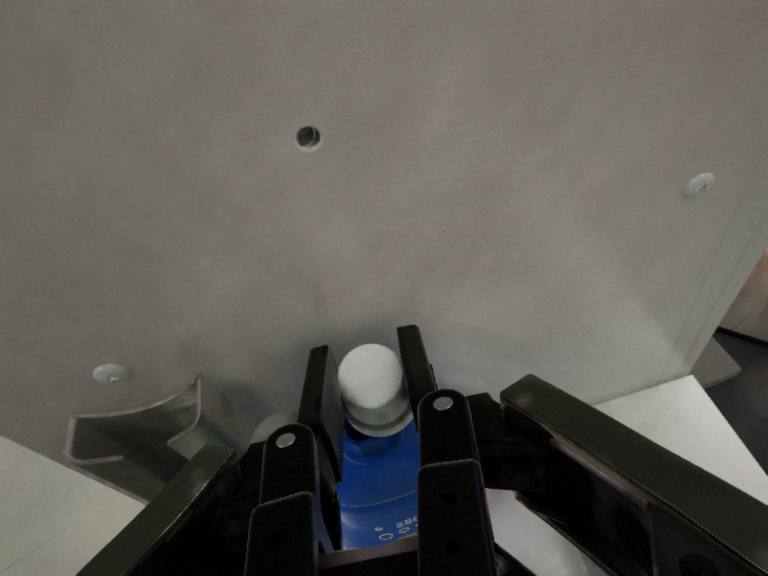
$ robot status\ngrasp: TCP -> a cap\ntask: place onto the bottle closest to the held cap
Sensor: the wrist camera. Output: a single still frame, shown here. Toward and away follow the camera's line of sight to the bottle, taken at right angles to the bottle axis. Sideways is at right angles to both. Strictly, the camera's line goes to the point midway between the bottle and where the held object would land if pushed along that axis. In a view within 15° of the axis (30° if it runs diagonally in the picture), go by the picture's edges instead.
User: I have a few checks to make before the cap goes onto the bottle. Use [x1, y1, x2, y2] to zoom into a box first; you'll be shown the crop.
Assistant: [330, 330, 500, 500]
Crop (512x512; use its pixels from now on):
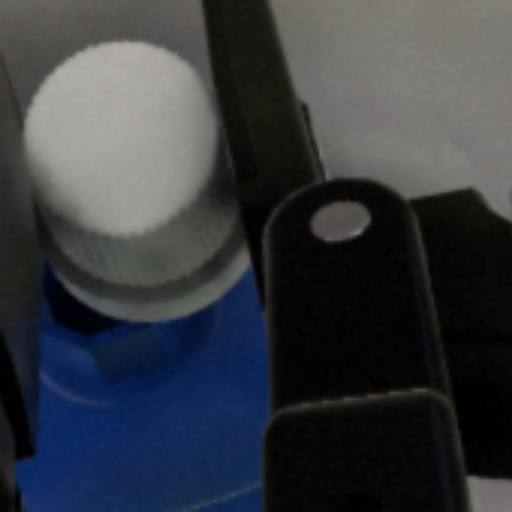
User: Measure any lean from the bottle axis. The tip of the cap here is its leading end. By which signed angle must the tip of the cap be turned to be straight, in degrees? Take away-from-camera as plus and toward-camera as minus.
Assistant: -9°
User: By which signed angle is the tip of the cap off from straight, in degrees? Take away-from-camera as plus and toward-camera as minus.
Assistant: +9°
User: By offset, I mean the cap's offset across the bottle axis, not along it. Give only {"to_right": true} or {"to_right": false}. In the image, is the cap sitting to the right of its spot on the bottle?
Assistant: {"to_right": true}
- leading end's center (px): (150, 205)
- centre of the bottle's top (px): (96, 264)
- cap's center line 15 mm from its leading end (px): (128, 160)
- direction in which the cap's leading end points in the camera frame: [0.13, 0.48, 0.87]
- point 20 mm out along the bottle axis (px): (53, 187)
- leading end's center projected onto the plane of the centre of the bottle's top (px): (169, 247)
